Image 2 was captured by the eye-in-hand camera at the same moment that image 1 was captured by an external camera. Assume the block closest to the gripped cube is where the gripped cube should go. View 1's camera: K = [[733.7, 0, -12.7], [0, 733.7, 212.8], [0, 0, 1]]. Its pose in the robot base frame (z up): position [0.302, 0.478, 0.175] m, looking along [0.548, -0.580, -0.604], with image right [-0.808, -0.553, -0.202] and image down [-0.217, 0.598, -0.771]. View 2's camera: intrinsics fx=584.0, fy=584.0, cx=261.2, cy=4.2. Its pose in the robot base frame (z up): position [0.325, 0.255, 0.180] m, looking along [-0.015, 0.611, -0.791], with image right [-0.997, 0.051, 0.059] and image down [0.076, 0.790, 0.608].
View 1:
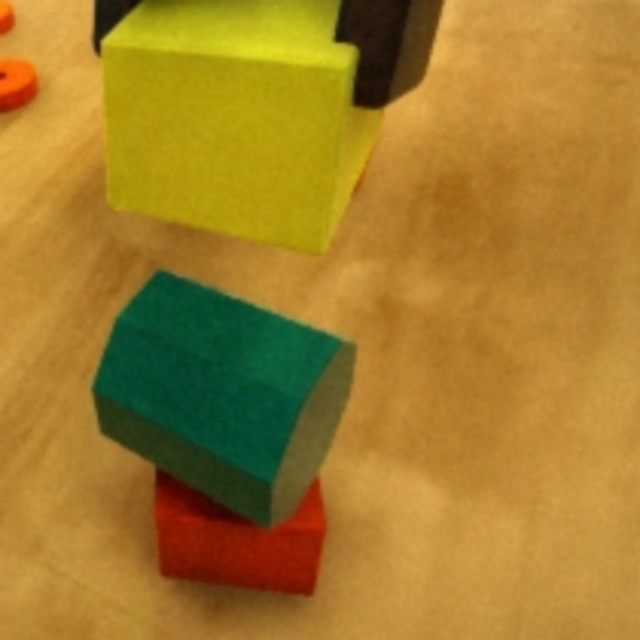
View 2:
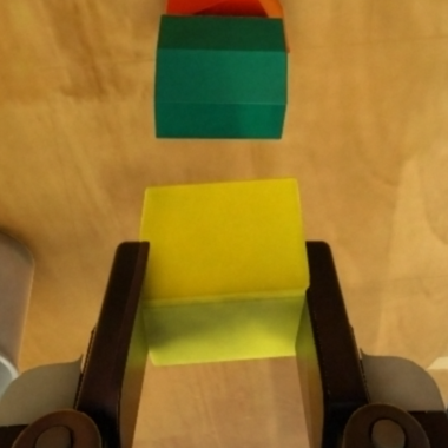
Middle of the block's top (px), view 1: (222, 326)
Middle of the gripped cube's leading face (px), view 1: (241, 176)
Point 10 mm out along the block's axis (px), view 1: (221, 288)
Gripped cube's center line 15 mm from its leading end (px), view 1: (241, 98)
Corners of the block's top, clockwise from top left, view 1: (159, 265), (343, 337), (301, 403), (113, 315)
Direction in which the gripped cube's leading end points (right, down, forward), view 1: [0.21, 0.77, 0.60]
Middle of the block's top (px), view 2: (219, 121)
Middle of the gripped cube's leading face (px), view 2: (226, 213)
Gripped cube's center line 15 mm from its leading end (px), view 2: (226, 273)
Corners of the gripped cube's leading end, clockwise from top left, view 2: (146, 181), (296, 170), (296, 241), (165, 251)
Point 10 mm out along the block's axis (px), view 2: (219, 149)
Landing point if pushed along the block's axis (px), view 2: (225, 111)
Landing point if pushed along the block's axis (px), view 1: (240, 314)
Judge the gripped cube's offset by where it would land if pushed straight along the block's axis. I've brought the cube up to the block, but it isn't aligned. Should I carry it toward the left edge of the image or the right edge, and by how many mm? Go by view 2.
The left edge, 1.6 mm
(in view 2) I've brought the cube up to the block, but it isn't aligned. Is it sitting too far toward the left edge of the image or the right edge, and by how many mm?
The right edge, 1.6 mm
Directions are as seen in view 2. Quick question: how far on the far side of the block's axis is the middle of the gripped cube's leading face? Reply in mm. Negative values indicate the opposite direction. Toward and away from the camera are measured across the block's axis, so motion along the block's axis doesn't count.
-4.3
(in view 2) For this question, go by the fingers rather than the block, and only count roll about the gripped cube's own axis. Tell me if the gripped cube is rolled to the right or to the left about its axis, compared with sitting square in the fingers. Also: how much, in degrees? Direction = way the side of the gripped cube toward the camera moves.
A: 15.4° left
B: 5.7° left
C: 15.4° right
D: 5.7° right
B
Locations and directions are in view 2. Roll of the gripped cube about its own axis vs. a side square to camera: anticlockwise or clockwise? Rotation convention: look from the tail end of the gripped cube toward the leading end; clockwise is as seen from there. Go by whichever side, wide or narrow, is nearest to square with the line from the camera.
Anticlockwise
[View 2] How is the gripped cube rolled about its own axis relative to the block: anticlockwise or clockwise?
Anticlockwise
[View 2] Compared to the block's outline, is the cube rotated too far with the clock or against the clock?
against
